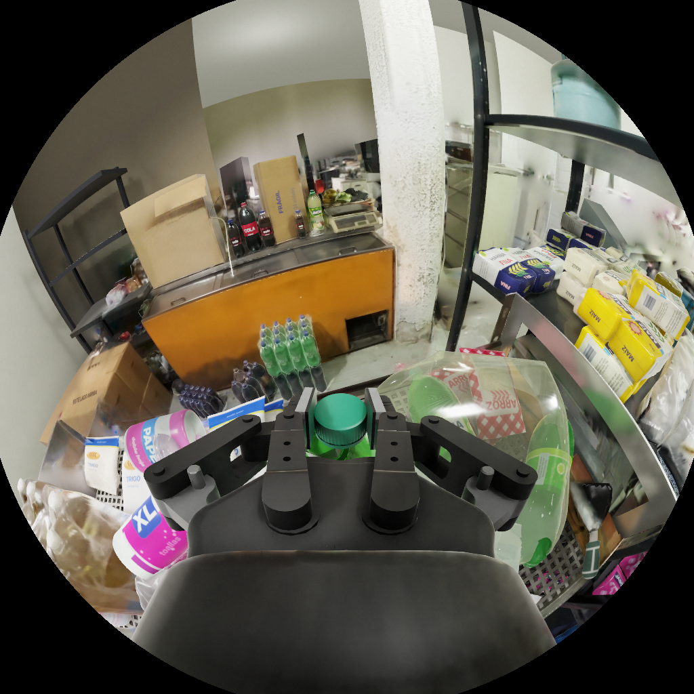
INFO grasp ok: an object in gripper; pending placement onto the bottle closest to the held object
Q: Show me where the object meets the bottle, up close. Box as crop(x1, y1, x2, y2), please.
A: crop(290, 350, 440, 500)
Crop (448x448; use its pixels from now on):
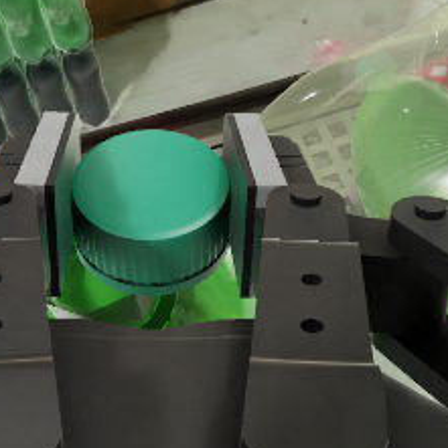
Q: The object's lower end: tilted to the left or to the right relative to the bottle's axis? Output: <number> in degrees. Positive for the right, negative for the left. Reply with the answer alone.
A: -9
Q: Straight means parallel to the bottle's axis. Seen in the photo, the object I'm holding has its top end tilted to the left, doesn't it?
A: No
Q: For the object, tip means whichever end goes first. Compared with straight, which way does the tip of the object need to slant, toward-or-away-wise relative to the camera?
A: Away from the camera
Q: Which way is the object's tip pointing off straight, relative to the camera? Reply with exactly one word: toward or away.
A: toward
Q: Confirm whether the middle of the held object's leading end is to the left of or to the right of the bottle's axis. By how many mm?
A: Right, 14 mm
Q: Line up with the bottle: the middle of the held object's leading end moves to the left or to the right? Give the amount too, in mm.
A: Left, 14 mm
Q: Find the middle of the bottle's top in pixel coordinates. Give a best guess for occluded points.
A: (91, 261)
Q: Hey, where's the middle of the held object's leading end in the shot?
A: (152, 234)
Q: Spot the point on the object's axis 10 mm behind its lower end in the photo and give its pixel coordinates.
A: (151, 201)
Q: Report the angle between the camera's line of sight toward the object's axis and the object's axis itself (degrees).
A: 41°
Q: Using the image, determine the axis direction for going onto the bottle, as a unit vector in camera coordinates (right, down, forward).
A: [0.10, 0.72, 0.68]
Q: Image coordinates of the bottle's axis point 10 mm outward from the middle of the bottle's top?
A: (82, 239)
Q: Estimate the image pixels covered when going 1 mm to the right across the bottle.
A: 4.8
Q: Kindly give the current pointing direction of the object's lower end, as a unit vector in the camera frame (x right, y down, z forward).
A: [0.01, 0.86, 0.51]
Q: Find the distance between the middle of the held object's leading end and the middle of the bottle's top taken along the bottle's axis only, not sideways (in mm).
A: 6 mm
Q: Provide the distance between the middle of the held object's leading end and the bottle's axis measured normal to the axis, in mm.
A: 14 mm
